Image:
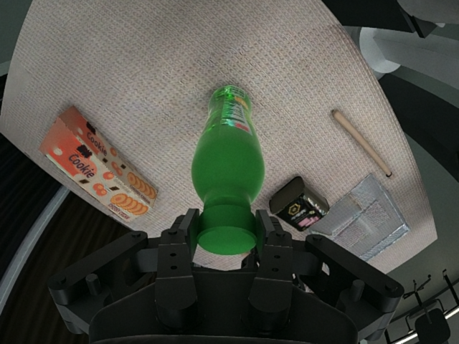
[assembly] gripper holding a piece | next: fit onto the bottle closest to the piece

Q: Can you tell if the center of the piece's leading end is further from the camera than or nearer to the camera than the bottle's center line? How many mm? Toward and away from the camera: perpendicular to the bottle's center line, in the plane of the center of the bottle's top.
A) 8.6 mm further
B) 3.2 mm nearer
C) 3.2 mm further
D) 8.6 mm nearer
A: C
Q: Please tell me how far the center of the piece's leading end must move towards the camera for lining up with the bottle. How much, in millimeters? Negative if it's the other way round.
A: 3.2
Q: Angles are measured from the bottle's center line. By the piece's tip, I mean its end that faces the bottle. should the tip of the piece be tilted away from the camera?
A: yes
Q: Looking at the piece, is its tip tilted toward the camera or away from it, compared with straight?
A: toward
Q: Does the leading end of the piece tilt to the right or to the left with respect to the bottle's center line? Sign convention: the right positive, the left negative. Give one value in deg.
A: 0
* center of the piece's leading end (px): (227, 221)
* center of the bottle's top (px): (227, 214)
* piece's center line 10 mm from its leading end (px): (226, 234)
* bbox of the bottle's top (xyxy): [203, 196, 250, 229]
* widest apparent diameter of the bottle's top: 47 px
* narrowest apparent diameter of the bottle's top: 33 px
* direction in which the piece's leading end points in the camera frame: [0.02, -0.71, 0.71]
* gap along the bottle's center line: 4.0 mm
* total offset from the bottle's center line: 3.2 mm
